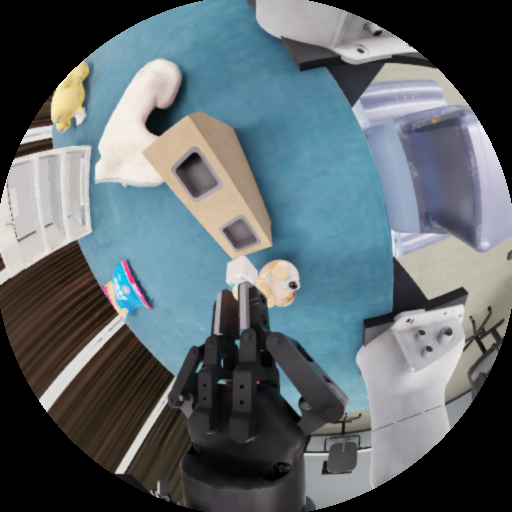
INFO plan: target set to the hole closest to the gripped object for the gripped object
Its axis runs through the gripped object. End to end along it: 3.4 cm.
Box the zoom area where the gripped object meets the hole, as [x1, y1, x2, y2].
[180, 180, 290, 290]
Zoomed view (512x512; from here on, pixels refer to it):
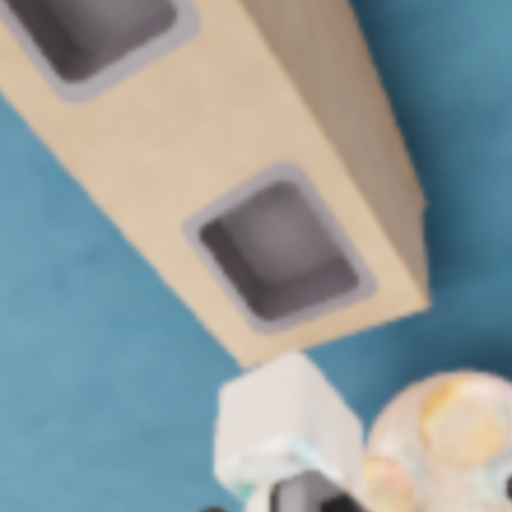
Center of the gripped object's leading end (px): [289, 405]
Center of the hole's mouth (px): [275, 256]
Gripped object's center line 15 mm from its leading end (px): [286, 469]
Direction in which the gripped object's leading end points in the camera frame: [-0.02, -0.75, 0.67]
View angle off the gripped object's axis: 51.9 deg
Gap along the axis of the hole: 21.9 mm
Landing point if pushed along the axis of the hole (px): [293, 322]
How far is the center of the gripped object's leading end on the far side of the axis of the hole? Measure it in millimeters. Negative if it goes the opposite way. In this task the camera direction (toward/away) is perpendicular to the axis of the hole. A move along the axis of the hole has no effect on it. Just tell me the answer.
+18.6
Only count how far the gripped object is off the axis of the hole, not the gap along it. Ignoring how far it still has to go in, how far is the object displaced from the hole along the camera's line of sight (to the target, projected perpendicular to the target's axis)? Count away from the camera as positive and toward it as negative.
+18.6 mm
